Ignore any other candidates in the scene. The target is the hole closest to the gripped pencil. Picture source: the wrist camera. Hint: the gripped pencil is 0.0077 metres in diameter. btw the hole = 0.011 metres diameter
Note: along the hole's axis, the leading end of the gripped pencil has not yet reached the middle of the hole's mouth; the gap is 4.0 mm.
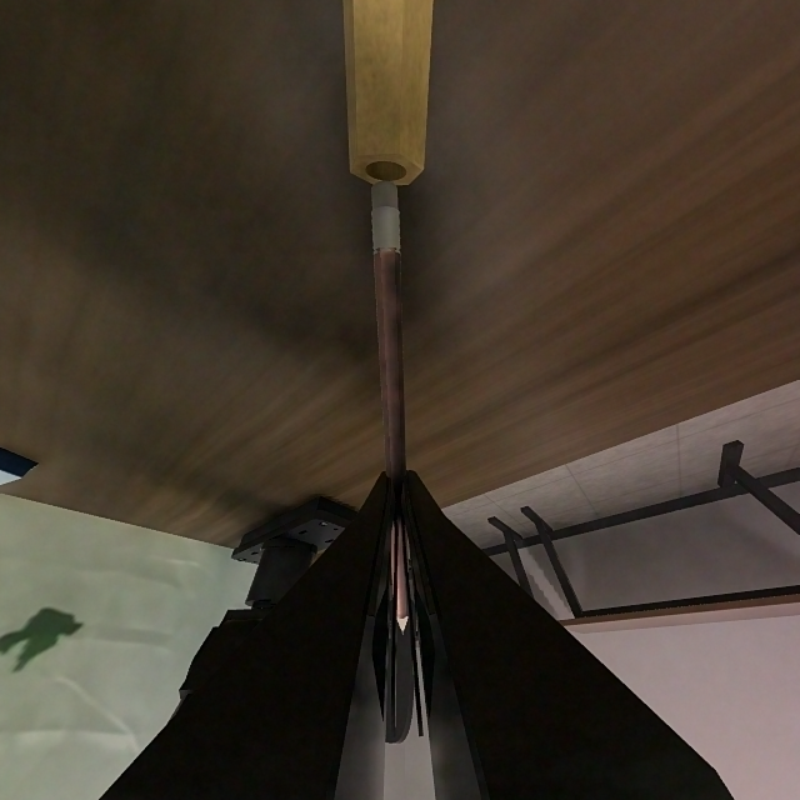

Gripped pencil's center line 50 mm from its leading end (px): (391, 372)
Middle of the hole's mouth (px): (386, 171)
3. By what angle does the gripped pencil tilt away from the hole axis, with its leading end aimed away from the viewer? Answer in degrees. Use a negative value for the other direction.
5.3
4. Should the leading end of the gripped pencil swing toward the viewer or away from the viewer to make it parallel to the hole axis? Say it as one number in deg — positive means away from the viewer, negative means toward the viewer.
-5.3
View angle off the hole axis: 69.9°
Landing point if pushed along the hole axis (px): (384, 166)
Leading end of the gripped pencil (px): (384, 185)
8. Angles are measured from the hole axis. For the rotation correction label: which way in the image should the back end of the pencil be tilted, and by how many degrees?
Left, 3.2°
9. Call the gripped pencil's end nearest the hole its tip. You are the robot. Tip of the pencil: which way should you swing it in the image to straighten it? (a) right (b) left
a
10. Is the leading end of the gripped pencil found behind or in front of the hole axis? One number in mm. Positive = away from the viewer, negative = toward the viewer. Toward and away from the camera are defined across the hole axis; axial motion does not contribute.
-3.0
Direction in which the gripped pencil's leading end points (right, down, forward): [-0.03, -0.95, -0.31]
